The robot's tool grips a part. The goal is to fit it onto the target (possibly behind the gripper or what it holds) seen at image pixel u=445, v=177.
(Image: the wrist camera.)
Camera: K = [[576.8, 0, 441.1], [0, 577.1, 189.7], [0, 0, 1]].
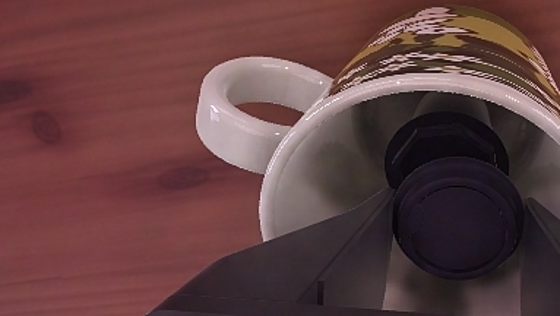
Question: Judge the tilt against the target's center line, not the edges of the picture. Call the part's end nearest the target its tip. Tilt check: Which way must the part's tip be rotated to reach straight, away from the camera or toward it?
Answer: The tip must be rotated 6° toward the camera.

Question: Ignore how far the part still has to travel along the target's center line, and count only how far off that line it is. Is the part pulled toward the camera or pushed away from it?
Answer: pushed

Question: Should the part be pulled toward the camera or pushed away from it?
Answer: pulled

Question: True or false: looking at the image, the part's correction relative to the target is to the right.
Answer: False
